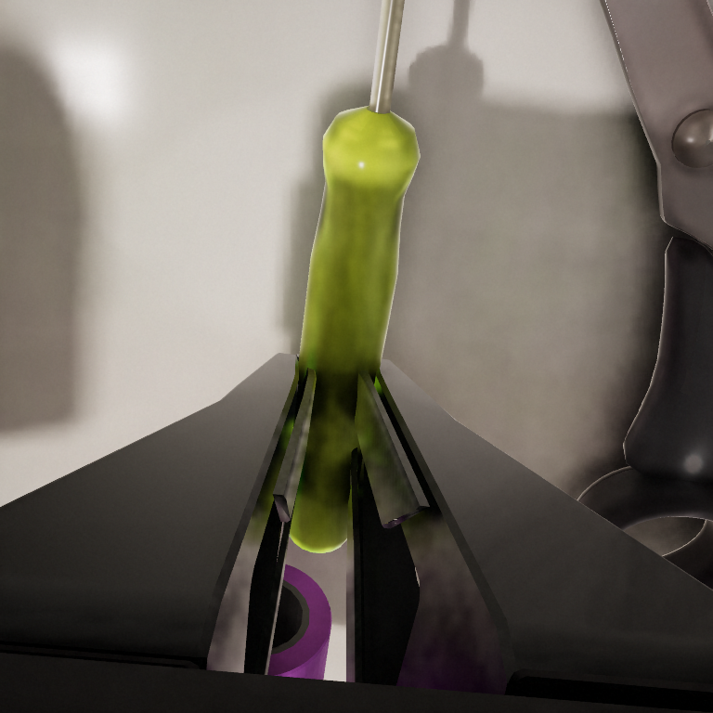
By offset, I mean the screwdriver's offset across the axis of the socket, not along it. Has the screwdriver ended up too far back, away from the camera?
Yes

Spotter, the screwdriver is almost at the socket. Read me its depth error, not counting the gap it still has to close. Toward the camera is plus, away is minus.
-1.8 mm

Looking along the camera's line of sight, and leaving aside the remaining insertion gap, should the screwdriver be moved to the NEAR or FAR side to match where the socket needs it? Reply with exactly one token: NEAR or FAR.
NEAR

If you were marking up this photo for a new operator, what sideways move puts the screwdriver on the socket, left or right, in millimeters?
Left, 9.4 mm

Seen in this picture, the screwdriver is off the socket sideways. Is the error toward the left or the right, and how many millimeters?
Toward the right, 9.4 mm
